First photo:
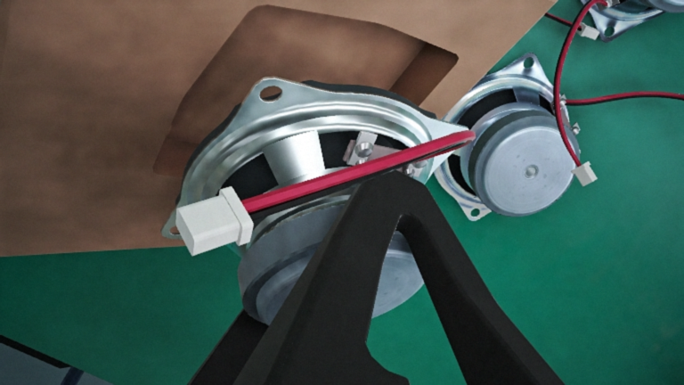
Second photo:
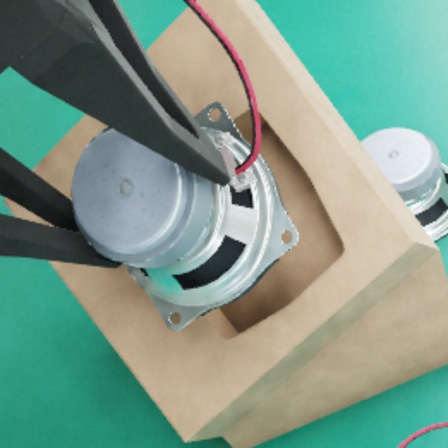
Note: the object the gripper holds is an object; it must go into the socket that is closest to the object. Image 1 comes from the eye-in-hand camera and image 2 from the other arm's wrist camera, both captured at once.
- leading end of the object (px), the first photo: (311, 174)
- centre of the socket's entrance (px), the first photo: (305, 115)
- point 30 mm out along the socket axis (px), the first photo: (338, 210)
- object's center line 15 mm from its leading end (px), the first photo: (325, 222)
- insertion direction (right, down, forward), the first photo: [-0.30, -0.85, 0.43]
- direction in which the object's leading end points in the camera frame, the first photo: [-0.25, -0.82, 0.52]
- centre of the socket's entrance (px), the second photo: (239, 227)
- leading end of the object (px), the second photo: (201, 219)
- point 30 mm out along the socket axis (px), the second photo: (185, 213)
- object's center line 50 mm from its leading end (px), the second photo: (86, 172)
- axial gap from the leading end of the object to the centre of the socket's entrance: 17 mm
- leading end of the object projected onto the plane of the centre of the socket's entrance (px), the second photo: (231, 227)
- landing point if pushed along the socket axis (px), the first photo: (293, 121)
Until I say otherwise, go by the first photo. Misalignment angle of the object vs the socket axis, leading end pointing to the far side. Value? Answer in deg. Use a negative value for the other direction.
6
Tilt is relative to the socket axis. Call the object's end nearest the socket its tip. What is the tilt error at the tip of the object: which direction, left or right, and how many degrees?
Right, 2°
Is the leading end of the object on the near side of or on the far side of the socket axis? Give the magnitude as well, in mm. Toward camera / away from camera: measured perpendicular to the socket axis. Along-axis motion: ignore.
far side, 1 mm
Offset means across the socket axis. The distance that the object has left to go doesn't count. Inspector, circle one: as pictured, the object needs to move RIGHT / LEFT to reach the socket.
Right
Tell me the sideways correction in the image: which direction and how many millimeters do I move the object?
Right, 3 mm
